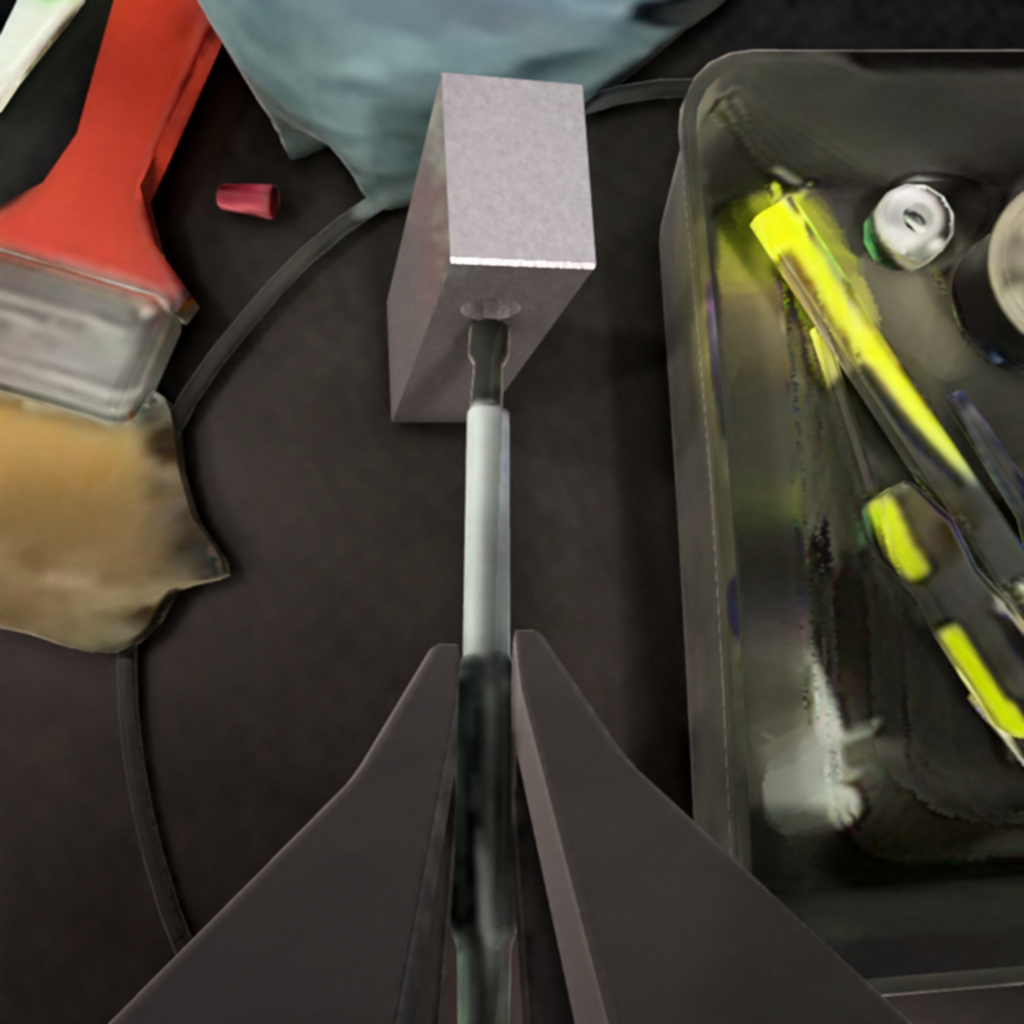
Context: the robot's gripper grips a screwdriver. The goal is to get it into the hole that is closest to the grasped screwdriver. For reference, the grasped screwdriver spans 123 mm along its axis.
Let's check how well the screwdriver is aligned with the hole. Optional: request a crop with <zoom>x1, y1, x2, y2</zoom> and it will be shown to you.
<zoom>360, 250, 610, 500</zoom>
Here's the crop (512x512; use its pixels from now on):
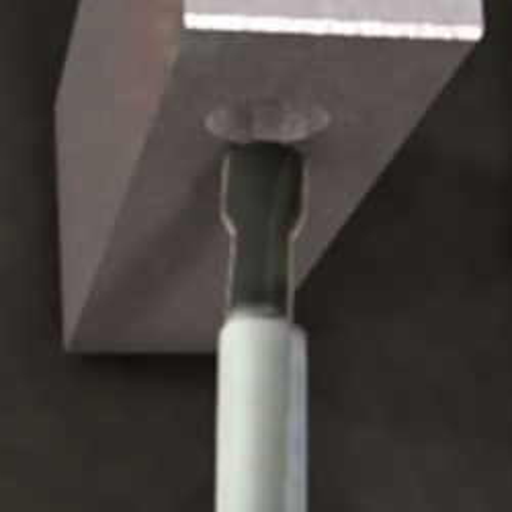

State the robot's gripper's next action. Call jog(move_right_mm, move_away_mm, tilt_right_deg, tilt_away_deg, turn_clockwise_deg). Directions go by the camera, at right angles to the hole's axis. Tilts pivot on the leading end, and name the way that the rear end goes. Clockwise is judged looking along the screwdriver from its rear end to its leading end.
jog(0.2, -4.4, 3, 12, 0)

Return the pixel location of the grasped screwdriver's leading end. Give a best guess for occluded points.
[265, 157]

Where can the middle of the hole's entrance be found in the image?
[267, 121]

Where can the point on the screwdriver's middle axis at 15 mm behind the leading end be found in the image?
[264, 343]

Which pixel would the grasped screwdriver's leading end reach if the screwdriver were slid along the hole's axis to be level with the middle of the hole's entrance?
[265, 144]

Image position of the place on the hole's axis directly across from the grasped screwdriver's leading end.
[268, 134]
